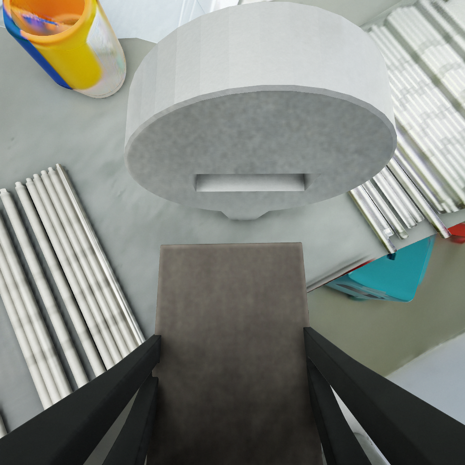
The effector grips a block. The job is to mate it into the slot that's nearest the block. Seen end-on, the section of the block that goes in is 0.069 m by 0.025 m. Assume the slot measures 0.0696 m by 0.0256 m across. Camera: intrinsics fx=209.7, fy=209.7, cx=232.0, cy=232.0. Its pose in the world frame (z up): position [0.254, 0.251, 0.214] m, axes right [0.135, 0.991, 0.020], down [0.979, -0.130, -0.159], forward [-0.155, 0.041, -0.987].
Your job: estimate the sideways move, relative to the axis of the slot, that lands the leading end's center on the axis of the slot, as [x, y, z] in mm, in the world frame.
[1.6, 12.4, -1.7]

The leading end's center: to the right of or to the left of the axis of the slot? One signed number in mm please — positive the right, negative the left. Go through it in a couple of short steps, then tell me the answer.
Leading end at x=231, y=247, slot at x=252, y=183
Gap along the axis ≈ 37.1 mm
Pushed straight in, it lands at x=230, y=182
Its miss has a component of 21.6 px to the left
Scale that way ≈ 1.74 px/mm
Offset = 21.6 / 1.74 = 12.4 mm
Final answer: -12.4

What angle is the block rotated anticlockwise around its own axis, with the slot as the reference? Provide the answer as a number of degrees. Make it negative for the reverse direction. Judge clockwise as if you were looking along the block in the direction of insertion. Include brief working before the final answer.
Across its leading end, its midline runs from x=167, y=248 to x=295, y=246
Matched to the slot, that would run from x=167, y=248 to x=294, y=246
So it's rolled about 1° anticlockwise
Final answer: 1

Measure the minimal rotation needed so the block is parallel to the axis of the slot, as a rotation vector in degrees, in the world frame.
[1, 4, 0]

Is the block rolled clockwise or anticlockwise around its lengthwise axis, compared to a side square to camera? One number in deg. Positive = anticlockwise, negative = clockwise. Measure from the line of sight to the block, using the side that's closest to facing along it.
1

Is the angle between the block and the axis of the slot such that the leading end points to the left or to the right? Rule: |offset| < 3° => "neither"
neither

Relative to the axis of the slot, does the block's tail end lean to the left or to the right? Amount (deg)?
1° right

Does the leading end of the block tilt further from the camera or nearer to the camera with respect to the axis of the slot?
further

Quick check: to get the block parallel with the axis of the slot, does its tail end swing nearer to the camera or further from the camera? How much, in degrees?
4° further

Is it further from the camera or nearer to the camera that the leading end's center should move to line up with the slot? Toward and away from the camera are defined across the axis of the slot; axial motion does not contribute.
further
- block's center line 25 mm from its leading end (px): x=232, y=295
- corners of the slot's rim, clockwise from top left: x=187, y=174, x=321, y=173, x=304, y=190, x=195, y=191
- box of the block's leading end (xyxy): [159, 241, 302, 251]
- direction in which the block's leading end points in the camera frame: [-0.02, -0.97, 0.23]
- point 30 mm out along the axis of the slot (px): x=253, y=234
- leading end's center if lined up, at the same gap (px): x=254, y=247
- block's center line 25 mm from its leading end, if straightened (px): x=231, y=295
